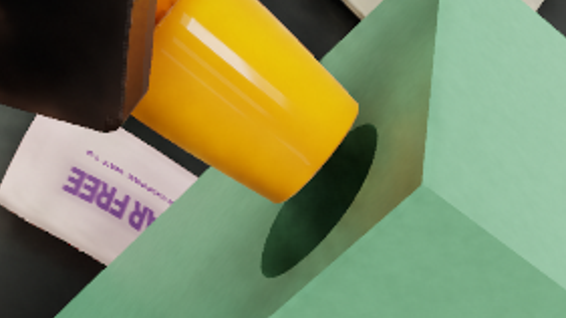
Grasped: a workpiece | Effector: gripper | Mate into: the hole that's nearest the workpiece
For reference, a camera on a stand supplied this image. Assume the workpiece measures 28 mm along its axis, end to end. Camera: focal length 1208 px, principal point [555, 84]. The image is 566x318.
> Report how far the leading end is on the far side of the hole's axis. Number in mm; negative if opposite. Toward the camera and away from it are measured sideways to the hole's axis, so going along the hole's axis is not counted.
-0.8
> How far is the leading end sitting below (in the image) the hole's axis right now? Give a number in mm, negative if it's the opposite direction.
-4.1
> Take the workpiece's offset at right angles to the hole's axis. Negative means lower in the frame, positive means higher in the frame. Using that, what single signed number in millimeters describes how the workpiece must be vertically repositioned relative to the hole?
-4.1 mm
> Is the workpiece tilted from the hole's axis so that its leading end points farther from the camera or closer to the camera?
closer
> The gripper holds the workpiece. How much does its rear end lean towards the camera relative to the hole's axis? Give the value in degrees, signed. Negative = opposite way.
-7
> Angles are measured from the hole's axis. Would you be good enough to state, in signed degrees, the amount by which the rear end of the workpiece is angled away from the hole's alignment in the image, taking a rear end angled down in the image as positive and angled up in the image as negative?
-3°
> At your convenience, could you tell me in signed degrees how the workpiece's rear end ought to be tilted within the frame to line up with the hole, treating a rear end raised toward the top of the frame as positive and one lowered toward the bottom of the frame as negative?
-3°
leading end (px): [318, 155]
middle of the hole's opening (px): [318, 198]
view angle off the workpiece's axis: 81°
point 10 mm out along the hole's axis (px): [250, 150]
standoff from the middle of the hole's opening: 3.4 mm
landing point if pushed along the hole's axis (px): [341, 171]
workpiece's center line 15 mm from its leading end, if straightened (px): [213, 79]
